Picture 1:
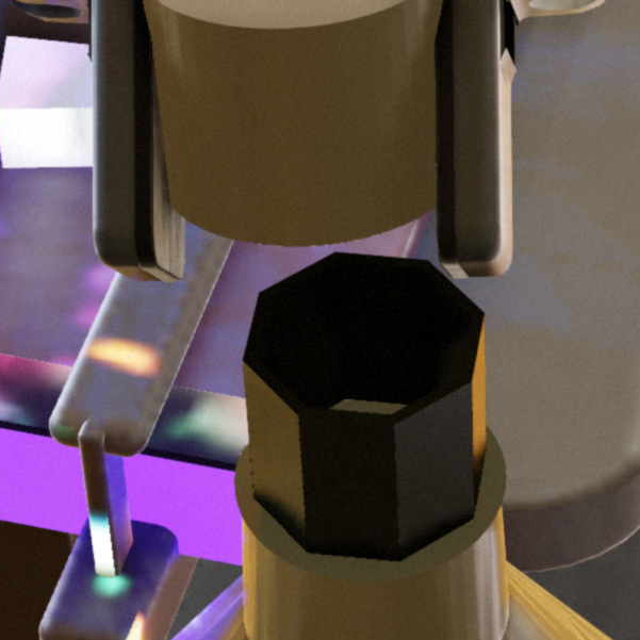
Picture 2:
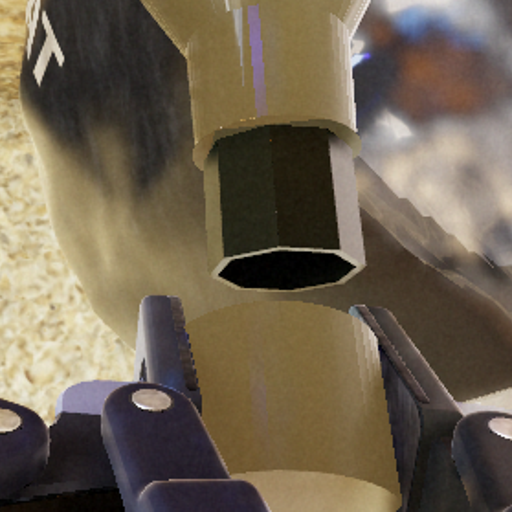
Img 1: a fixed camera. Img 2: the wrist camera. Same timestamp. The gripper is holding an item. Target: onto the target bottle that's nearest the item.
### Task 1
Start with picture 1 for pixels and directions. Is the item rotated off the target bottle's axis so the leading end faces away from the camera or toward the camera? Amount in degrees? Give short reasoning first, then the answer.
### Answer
Leading end at (313, 173)
20 mm back along its center line: (298, 4)
If it were straight, that would be at (304, 30)
The difference has a component of 31.4 px away from the camera
At about 6.45 px/mm, that's 31.4 / 6.45 = 4.9 mm
Its back end leans asin(4.9 / 20) = 14° that way, so its leading end points toward the camera
=> 14° toward
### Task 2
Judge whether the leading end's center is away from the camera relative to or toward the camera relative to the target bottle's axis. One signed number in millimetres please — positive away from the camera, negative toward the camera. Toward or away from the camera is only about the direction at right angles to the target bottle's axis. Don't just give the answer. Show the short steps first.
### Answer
Picture 1: leading end at (313, 173), target bottle at (365, 336)
Picture 2: leading end at (271, 348), target bottle at (285, 271)
Let g be the gap along the axis, d the offset away from picture 1's camera, and s the offset to the right in picture 1
s ≈ -4.6 mm
In picture 1 it looks 17.6 mm out along the axis: 0.69 g + 0.72 d + 0.01 s = 17.6
In picture 2 it looks 12.0 mm out along the axis: 0.95 g - 0.29 d + 0.04 s = 12.0
Solving: g = 15.7 mm, d = 9.5 mm
=> 9.5
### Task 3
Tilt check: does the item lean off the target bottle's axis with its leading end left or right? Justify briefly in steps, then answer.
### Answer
Leading end at (313, 173)
20 mm back along its center line: (298, 4)
If it were straight, that would be at (304, 30)
The difference has a component of 5.3 px left
At about 9.77 px/mm, that's 5.3 / 9.77 = 0.5 mm
Its back end leans asin(0.5 / 20) = 1° that way, so its leading end points right
=> right
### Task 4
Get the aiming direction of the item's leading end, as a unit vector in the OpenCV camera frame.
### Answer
[0.04, 0.83, 0.55]
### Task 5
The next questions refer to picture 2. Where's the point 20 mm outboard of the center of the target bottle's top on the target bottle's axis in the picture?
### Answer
(295, 387)
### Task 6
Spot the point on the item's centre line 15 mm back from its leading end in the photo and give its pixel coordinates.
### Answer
(279, 440)
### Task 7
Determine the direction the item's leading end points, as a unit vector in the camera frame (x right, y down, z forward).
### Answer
[0.08, -0.78, 0.63]
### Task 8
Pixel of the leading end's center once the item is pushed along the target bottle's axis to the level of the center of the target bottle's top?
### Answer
(264, 254)
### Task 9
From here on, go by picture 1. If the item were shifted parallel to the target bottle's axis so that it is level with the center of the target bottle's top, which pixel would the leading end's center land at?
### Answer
(319, 277)
